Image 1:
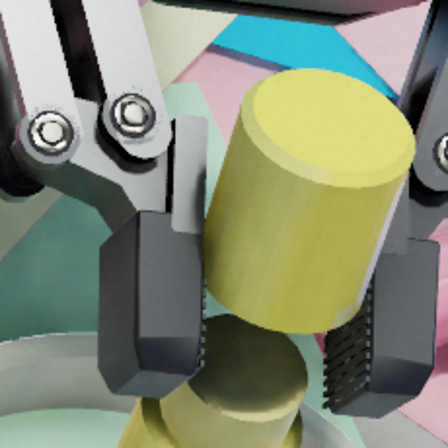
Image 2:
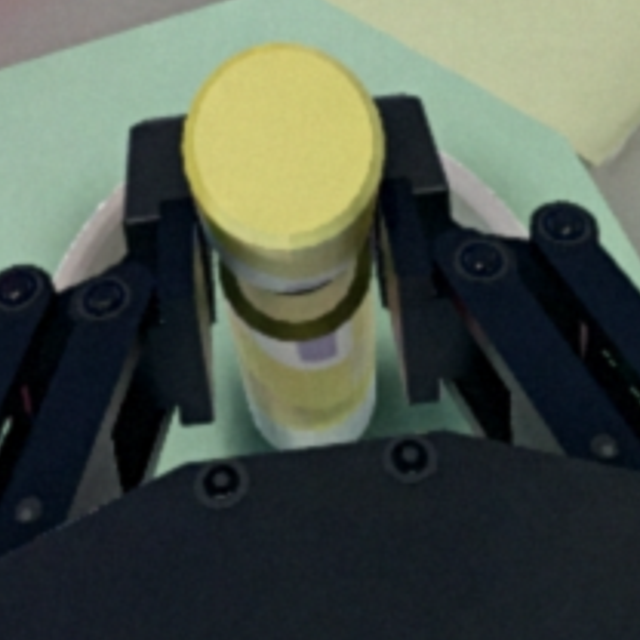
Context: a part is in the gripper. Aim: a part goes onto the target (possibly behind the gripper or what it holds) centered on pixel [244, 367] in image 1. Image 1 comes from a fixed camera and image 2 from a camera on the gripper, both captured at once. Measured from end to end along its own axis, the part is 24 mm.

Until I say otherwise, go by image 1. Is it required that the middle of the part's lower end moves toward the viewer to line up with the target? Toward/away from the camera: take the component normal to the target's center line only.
Yes

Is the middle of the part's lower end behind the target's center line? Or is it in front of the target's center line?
Behind

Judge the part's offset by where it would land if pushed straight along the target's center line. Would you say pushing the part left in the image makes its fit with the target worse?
Yes

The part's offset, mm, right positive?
-0.8 mm

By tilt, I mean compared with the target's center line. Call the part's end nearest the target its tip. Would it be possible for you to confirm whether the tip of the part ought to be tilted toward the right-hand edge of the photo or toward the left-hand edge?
It ought to be tilted toward the left-hand edge.

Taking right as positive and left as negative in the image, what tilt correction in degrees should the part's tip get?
-5°

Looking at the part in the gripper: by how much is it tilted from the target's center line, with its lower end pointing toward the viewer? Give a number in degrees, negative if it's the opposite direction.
8

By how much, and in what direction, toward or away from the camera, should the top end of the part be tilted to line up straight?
8° toward the camera
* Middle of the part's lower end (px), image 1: [279, 273]
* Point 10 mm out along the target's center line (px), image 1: [267, 317]
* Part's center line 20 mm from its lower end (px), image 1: [322, 146]
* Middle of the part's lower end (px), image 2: [285, 195]
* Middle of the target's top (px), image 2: [291, 228]
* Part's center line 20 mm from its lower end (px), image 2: [283, 148]
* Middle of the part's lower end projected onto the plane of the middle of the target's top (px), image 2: [292, 246]
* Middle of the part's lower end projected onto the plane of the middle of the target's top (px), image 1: [243, 352]
